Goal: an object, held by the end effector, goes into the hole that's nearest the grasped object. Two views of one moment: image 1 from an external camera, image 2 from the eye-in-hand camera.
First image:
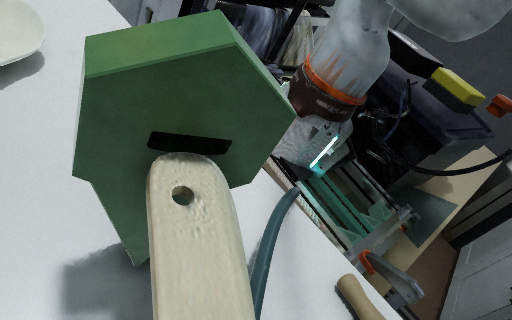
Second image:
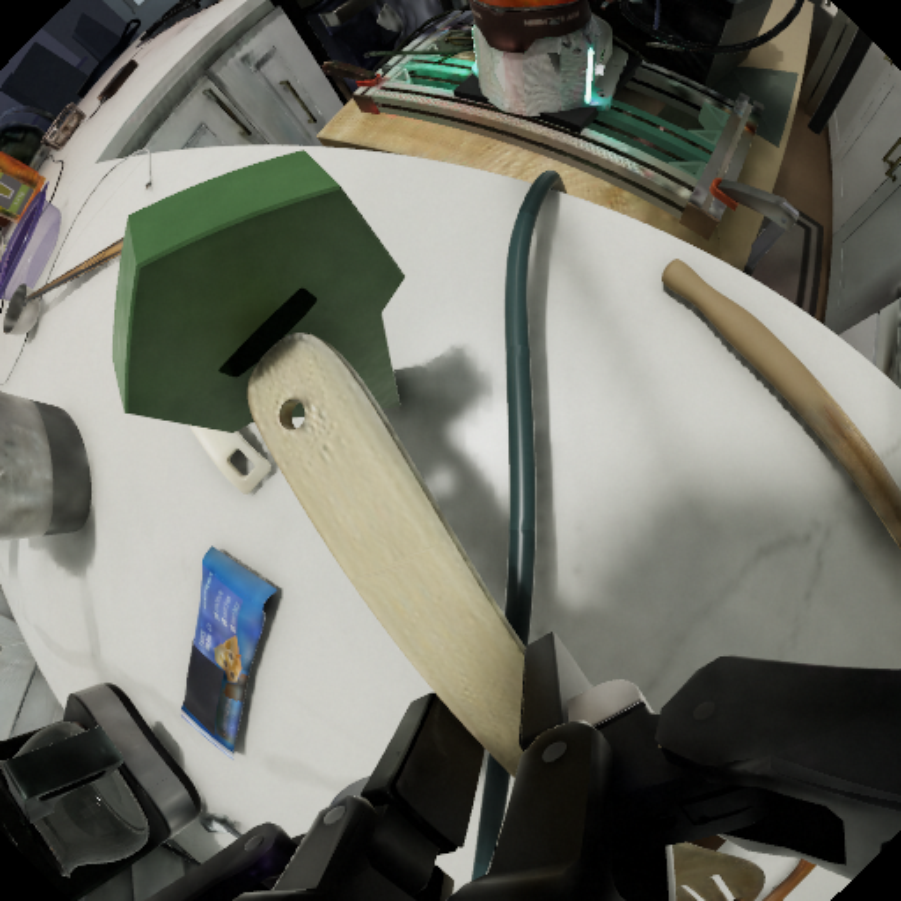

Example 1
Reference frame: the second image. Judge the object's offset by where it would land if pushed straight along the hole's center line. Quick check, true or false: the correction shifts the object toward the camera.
True
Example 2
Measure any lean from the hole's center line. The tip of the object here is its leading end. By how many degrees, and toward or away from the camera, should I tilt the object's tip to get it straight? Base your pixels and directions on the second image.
6.2 degrees, away from the camera.
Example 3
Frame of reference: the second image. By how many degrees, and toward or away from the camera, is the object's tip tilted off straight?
6.2 degrees, toward the camera.
